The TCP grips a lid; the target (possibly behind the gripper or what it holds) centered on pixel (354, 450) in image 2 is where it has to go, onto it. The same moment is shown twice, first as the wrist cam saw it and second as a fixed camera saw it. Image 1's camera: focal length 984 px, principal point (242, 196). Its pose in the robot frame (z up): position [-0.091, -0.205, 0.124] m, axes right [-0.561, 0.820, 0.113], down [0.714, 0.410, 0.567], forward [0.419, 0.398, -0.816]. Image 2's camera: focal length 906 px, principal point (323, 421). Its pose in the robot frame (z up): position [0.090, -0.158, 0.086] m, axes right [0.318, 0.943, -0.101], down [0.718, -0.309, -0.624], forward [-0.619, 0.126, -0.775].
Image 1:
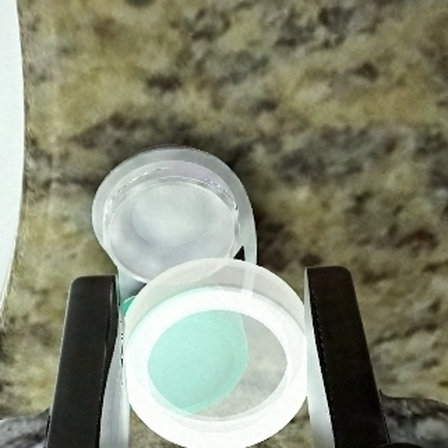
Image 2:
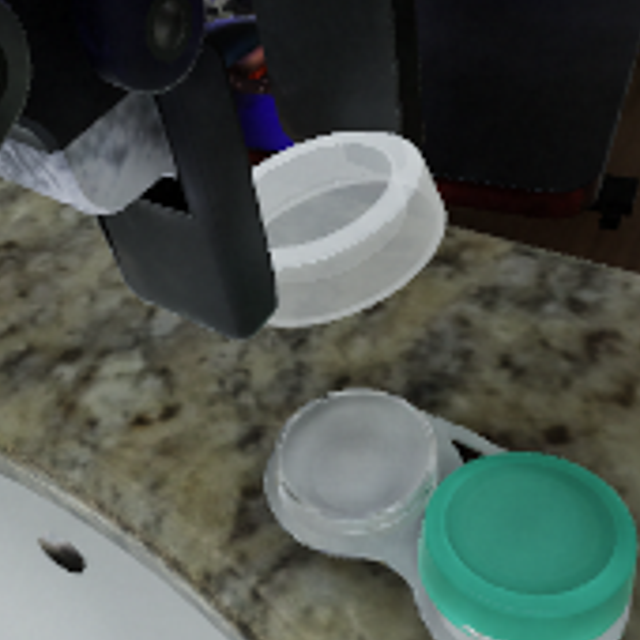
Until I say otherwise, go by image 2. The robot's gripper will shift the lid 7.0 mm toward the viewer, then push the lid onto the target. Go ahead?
No. Tilt the lid's back end 13 degrees to the right and 6 degrees toward the viewer, pivoting on its leading end. Then make that move, and slide it straight on.
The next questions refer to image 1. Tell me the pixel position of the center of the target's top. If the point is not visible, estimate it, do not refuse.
(172, 234)
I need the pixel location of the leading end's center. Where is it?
(216, 345)
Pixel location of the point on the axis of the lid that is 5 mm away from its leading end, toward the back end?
(217, 360)
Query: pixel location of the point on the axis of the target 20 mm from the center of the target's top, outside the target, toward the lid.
(178, 300)
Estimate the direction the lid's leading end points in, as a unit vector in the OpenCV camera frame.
[-0.04, -0.35, 0.93]
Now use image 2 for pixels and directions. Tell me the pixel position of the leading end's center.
(332, 247)
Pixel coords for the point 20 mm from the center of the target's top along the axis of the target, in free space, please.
(344, 368)
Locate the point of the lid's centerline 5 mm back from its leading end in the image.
(320, 217)
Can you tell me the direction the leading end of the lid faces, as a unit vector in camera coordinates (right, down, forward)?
[0.33, 0.66, 0.67]
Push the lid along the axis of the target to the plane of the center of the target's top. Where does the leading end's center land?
(352, 417)
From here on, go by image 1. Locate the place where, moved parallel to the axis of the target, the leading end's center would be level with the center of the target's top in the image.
(199, 214)
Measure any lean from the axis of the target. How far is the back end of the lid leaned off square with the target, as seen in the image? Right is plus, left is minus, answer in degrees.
-3°
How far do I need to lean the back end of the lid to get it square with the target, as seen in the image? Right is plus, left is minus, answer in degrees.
3°
